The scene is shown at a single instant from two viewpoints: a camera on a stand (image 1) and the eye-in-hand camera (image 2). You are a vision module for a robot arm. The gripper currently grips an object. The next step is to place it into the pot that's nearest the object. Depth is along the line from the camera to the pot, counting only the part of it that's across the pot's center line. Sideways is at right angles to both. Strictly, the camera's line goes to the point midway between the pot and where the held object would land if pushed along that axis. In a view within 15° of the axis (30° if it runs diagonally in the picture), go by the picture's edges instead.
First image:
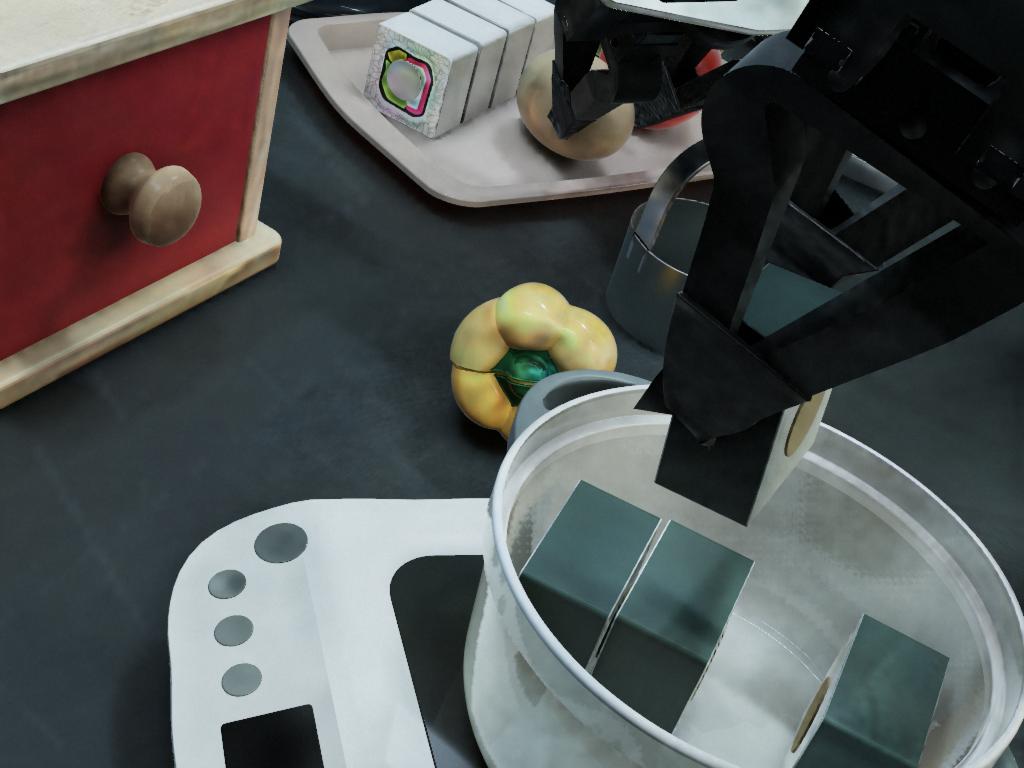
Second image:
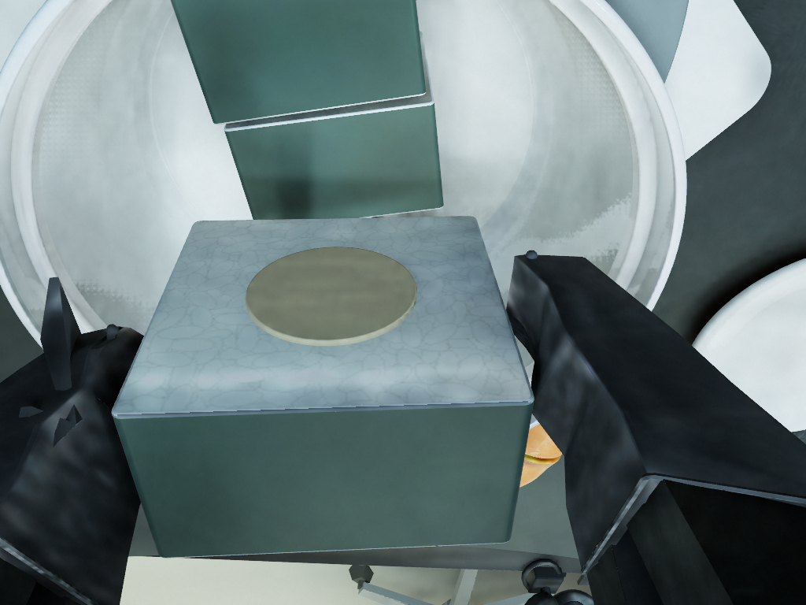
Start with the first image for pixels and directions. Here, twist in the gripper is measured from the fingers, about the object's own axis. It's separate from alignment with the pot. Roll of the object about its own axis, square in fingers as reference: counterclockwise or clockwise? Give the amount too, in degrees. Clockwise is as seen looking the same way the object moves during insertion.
Clockwise, 4°
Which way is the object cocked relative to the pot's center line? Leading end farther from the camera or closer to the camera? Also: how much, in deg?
Closer, 1°
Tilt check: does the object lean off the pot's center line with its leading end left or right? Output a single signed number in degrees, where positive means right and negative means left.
6
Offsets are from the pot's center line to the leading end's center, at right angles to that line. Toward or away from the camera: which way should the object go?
Toward the camera
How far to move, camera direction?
2 mm toward the camera.
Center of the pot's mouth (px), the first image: (763, 563)
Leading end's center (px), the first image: (736, 463)
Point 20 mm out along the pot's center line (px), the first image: (798, 493)
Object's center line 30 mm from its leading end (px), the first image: (774, 339)
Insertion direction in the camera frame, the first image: [-0.24, 0.77, 0.59]
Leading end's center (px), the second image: (339, 282)
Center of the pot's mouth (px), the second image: (346, 276)
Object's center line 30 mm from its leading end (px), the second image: (333, 441)
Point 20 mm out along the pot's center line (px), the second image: (343, 358)
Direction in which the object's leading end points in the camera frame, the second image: [-0.06, -0.57, 0.82]
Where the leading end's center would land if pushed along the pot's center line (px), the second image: (343, 209)
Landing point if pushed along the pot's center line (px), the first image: (706, 529)
